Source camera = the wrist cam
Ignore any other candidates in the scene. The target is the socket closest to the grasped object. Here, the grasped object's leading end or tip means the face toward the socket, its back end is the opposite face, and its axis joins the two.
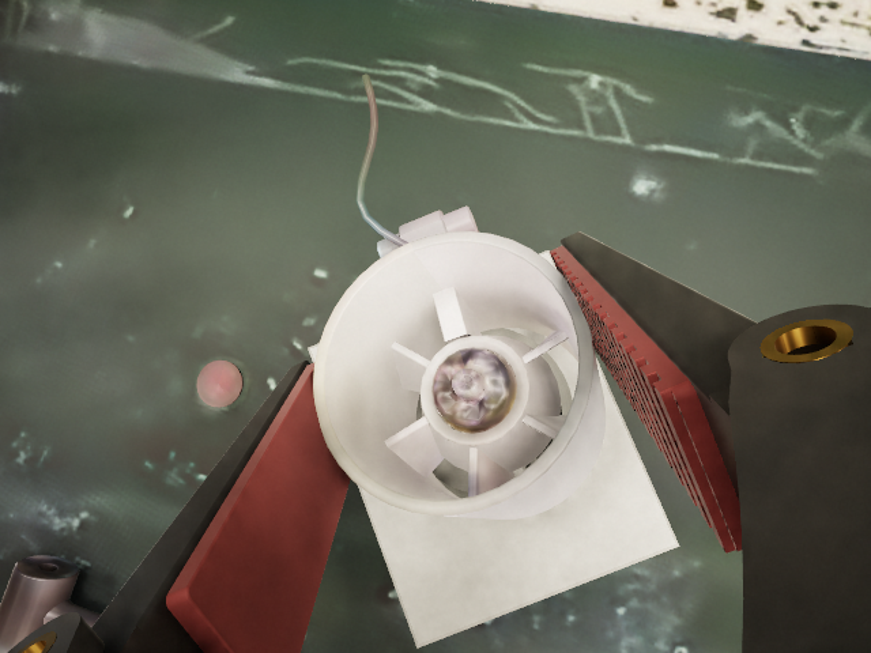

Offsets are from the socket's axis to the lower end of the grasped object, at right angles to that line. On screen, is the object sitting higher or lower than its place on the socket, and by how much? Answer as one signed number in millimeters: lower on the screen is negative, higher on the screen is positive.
+0.8 mm

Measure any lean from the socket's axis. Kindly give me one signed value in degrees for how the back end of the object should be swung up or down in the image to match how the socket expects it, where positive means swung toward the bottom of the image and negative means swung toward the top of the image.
+12°

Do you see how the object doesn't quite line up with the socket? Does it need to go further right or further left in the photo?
It needs to go further left.

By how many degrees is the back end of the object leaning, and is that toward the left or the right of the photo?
14°, toward the left.

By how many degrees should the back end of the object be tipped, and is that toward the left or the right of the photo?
14°, toward the right.

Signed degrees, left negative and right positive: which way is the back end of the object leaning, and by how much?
-14°
